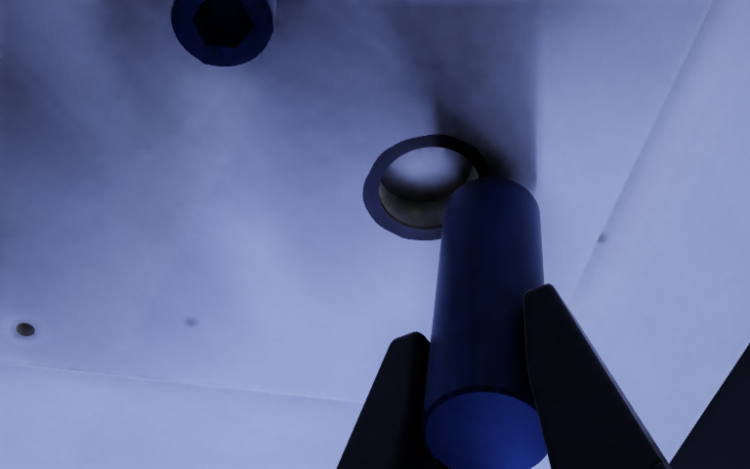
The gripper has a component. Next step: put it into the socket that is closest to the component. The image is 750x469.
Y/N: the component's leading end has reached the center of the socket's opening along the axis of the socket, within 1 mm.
no
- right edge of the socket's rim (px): x=479, y=178
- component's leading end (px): x=491, y=216
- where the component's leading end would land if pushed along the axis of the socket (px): x=487, y=199
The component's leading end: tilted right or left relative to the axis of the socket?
right
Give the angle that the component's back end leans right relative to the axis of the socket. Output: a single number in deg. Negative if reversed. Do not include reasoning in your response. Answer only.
-9
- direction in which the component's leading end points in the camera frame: [0.13, -0.56, 0.82]
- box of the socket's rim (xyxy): [379, 147, 479, 229]
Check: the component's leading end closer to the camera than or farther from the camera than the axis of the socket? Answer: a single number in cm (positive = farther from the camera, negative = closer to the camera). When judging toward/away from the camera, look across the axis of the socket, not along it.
0.5
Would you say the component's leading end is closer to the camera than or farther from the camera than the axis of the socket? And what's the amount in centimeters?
0.5 cm farther
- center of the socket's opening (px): x=429, y=189
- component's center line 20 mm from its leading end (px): x=489, y=289
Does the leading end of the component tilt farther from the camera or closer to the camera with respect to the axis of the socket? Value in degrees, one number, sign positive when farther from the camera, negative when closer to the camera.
6
